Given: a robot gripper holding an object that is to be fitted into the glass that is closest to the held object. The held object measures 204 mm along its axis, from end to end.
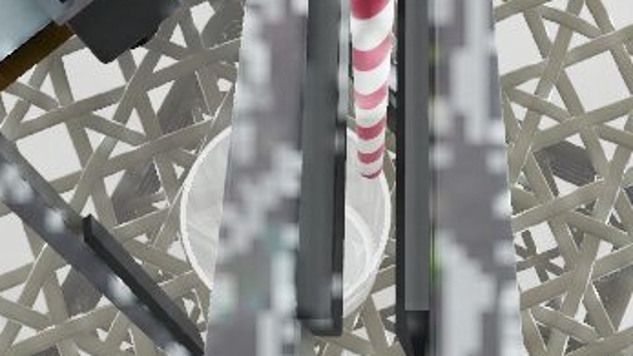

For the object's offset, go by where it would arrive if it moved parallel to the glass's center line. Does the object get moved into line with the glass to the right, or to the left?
left

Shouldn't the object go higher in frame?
No
